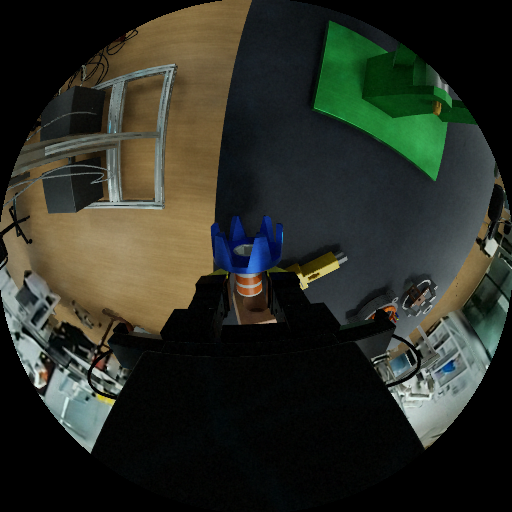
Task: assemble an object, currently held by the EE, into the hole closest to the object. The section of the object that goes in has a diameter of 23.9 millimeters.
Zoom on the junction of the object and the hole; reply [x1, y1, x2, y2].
[190, 210, 330, 350]
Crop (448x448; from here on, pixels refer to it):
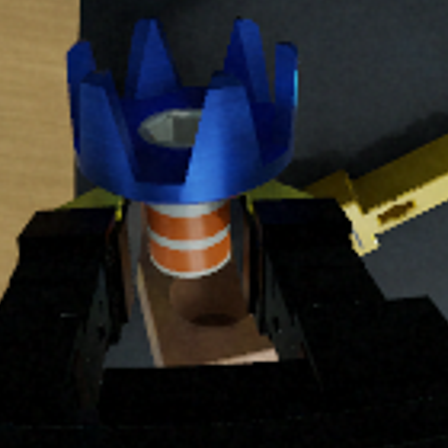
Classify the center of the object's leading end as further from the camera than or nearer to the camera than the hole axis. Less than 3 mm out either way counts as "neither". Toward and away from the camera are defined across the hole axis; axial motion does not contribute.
neither
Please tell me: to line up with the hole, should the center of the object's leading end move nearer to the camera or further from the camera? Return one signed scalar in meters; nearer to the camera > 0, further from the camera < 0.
0.0015
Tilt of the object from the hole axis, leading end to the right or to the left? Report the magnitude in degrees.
0°
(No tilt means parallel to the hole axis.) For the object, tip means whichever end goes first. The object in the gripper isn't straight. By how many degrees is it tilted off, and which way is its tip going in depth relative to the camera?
6°, tip toward the camera
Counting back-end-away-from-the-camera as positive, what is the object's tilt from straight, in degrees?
6 degrees
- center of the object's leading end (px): (190, 251)
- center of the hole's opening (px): (214, 292)
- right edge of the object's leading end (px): (230, 250)
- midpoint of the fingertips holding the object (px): (187, 189)
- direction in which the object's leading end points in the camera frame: [0.02, 0.89, 0.46]
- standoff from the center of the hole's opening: 0.0171 m
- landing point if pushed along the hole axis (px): (192, 290)
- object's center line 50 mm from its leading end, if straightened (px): (183, 104)
